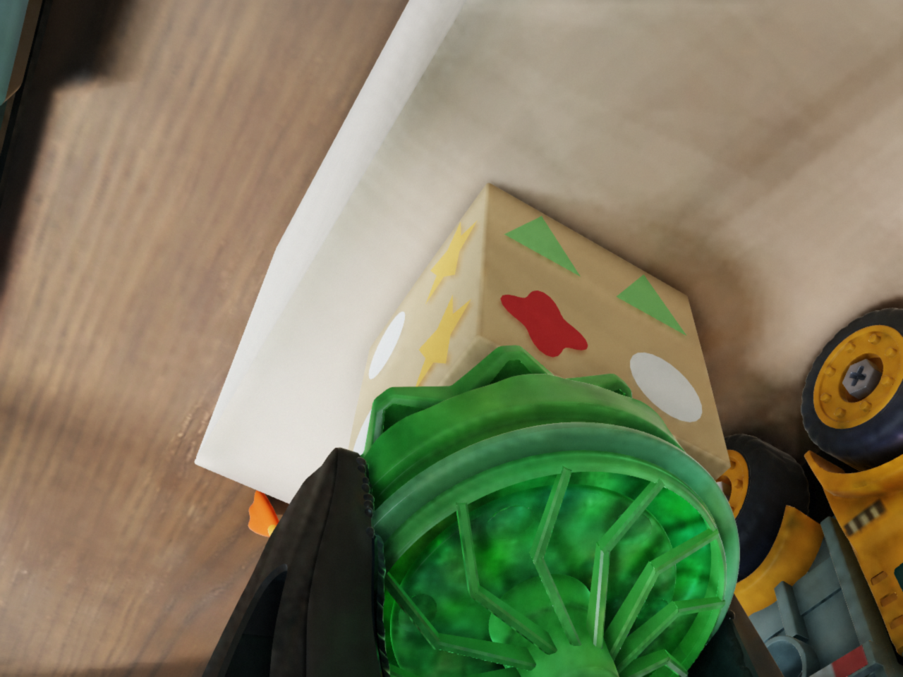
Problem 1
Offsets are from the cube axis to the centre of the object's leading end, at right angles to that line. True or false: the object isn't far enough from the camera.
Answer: True

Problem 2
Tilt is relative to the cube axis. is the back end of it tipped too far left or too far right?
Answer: right

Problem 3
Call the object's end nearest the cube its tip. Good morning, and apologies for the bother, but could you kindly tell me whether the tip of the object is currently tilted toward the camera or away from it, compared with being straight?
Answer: Away

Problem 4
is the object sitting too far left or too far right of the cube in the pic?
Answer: too far left
